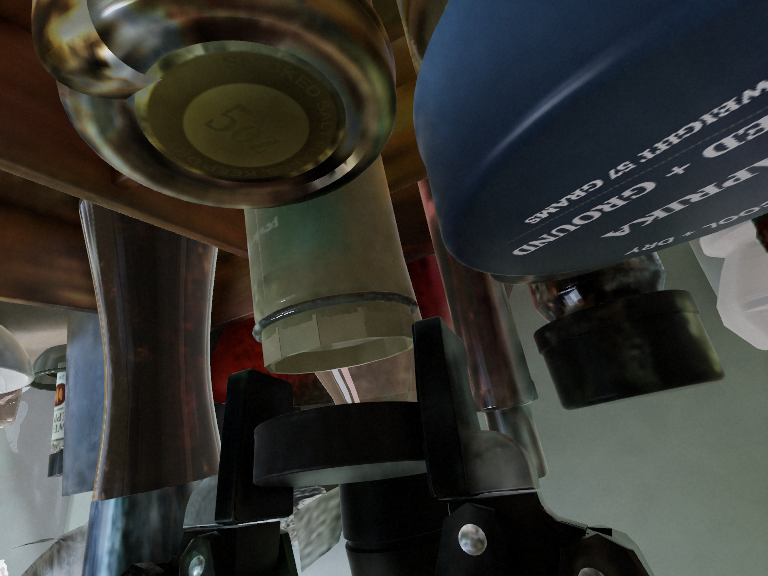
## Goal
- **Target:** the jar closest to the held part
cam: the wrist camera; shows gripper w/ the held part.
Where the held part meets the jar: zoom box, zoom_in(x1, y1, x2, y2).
zoom_in(200, 210, 530, 540)
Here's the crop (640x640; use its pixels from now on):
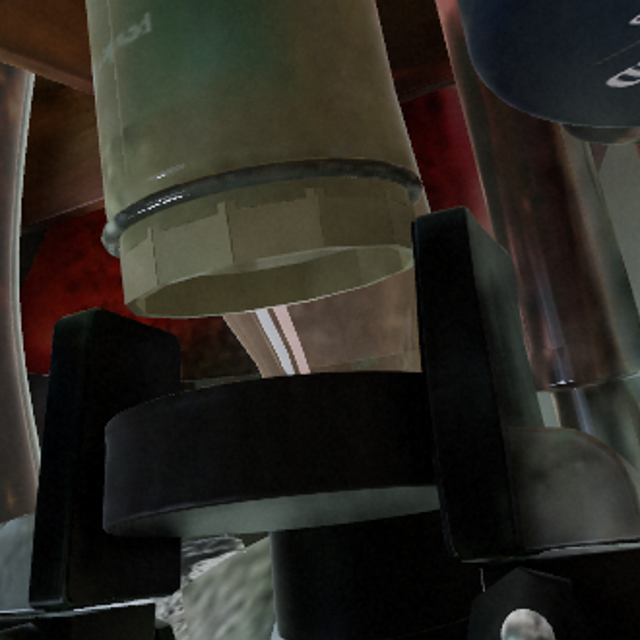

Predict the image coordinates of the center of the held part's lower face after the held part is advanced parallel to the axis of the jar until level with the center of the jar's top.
(276, 278)

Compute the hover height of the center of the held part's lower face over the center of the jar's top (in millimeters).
19.1 mm

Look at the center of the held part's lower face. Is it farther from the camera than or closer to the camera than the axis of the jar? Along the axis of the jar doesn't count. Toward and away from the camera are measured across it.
closer

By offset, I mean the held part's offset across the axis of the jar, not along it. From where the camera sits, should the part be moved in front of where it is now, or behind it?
behind

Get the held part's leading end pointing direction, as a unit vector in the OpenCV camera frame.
[-0.10, -0.88, 0.47]

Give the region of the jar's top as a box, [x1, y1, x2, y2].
[127, 245, 420, 318]

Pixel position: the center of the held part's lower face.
(299, 417)

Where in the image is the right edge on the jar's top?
(421, 259)

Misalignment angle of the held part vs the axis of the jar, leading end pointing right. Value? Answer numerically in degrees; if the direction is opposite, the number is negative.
6

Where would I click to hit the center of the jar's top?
(277, 285)

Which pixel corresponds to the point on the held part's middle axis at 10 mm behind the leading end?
(304, 497)

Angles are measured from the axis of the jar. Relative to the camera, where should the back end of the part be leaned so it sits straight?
Away from the camera
